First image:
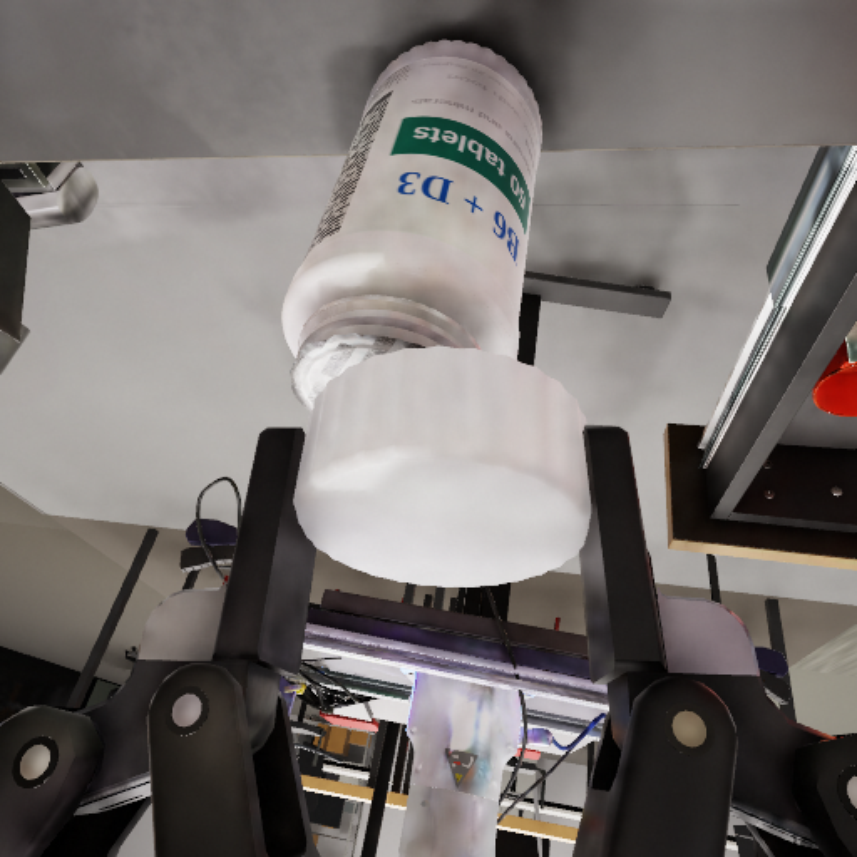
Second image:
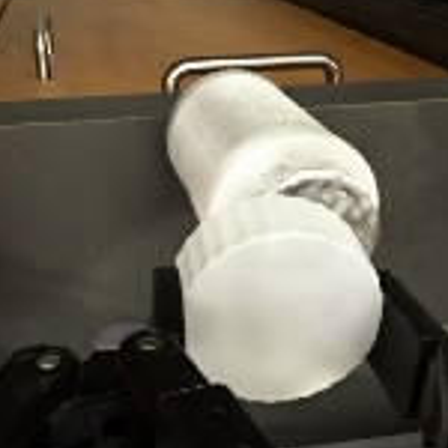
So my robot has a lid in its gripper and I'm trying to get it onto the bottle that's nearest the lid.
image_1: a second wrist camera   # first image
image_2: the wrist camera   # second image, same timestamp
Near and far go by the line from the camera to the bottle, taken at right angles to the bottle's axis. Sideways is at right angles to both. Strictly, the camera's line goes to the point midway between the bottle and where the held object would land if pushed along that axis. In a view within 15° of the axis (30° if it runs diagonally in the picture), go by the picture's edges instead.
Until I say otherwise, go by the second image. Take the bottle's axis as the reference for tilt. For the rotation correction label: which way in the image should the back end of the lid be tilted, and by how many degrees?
Right, 6°
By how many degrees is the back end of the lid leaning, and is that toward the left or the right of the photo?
6°, toward the left.
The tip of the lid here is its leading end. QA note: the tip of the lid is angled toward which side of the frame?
Right
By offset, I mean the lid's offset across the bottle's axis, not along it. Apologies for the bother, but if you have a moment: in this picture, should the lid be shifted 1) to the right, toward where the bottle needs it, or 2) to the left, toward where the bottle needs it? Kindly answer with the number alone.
1
